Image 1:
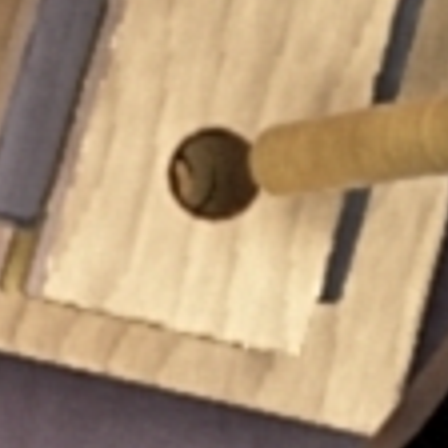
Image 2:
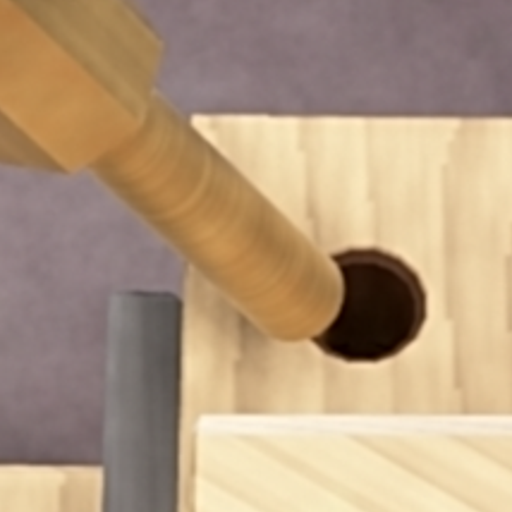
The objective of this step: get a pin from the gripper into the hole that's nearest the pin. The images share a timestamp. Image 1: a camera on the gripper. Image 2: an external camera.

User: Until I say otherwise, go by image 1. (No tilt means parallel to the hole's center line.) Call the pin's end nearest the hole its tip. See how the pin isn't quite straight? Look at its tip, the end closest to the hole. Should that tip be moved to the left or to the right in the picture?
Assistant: Right
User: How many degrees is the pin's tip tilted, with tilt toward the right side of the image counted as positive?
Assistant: -19.2°
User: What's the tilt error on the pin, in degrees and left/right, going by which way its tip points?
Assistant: 19.2° left
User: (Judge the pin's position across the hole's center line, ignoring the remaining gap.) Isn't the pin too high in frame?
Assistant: Yes
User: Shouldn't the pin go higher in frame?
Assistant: No
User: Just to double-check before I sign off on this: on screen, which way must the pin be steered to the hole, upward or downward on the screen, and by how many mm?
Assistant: Downward, 1 mm
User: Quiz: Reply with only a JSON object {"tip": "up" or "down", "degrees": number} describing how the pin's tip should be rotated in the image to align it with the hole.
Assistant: {"tip": "up", "degrees": 3.2}
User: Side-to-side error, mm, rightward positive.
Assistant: 4 mm
